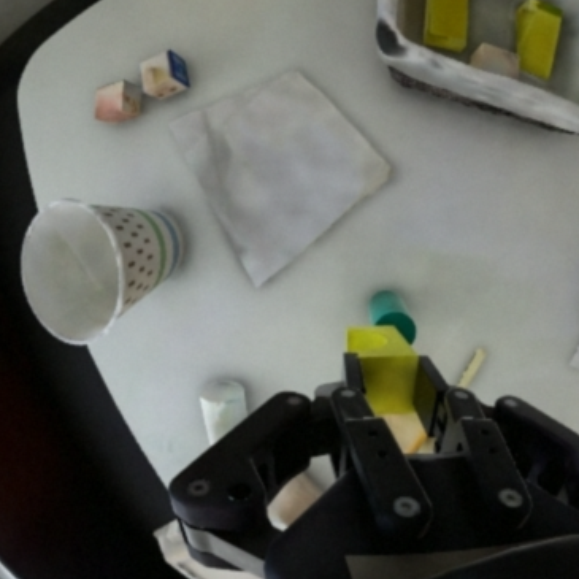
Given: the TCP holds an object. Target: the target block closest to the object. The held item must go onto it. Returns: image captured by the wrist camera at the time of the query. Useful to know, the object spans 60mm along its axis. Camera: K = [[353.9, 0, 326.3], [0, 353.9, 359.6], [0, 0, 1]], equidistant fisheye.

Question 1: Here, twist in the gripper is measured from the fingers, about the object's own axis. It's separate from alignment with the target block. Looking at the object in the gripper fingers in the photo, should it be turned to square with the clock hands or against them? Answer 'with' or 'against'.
with
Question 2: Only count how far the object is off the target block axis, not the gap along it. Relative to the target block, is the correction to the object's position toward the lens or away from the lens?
Toward the lens
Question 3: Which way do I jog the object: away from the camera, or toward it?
toward
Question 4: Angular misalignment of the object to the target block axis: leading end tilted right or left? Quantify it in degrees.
5 deg left
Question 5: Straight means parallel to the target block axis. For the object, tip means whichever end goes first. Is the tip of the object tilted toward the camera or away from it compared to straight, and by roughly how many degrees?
Away from the camera, 5°
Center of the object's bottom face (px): x=370, y=348
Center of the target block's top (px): x=394, y=333
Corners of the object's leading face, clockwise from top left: x=346, y=326, x=393, y=325, x=392, y=370, x=346, y=372
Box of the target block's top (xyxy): [372, 312, 416, 353]
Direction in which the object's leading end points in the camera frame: [-0.01, -0.32, 0.95]
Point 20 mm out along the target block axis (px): x=399, y=345
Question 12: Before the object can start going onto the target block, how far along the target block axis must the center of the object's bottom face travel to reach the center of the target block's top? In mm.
Can't tell exactly from this far: roughly 2 to 26 mm. A closer look would help.
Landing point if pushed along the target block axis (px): x=369, y=342
